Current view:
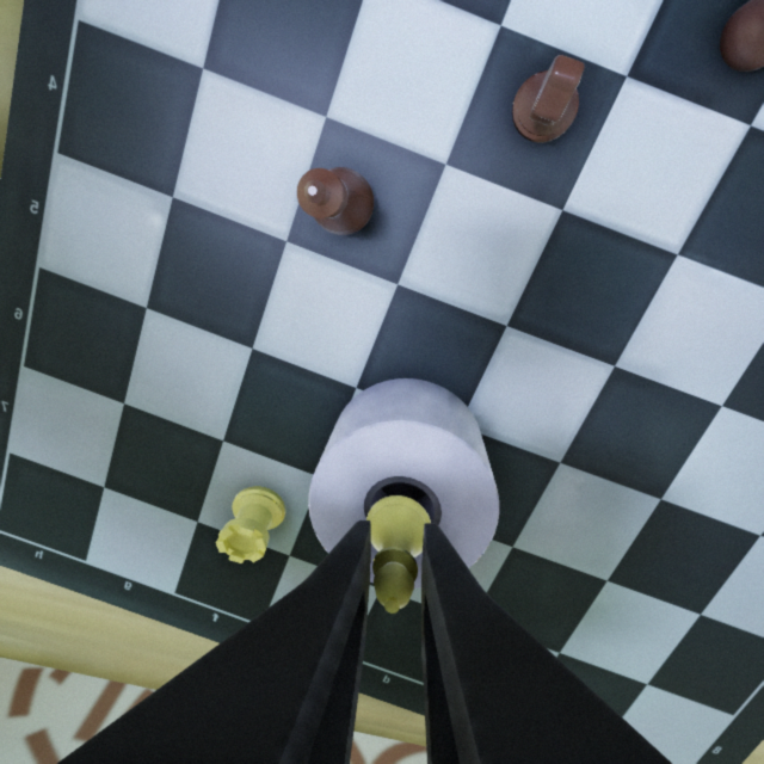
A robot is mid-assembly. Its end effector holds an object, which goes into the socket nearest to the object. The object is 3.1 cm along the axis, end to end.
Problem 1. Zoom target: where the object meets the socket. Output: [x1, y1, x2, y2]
[320, 470, 530, 680]
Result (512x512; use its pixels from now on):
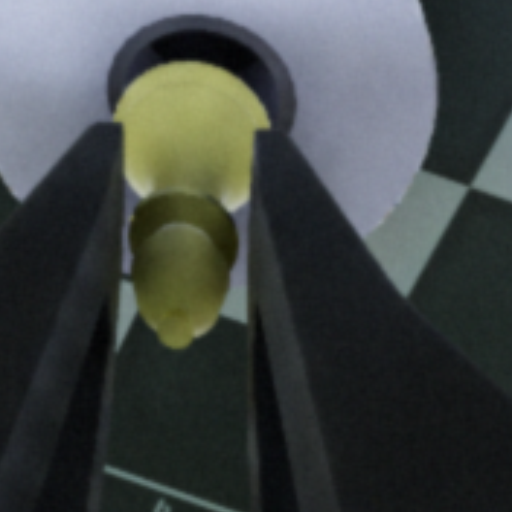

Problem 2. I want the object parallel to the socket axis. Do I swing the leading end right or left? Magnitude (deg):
1° right

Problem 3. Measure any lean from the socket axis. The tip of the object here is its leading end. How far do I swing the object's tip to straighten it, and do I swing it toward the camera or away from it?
6°, toward the camera

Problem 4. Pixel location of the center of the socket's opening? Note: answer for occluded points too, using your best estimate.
[201, 97]

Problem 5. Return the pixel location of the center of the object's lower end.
[192, 131]

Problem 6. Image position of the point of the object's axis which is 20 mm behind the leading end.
[188, 240]

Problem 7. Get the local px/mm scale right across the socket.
9.0

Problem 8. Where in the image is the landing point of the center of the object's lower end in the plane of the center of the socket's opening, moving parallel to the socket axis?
[195, 96]
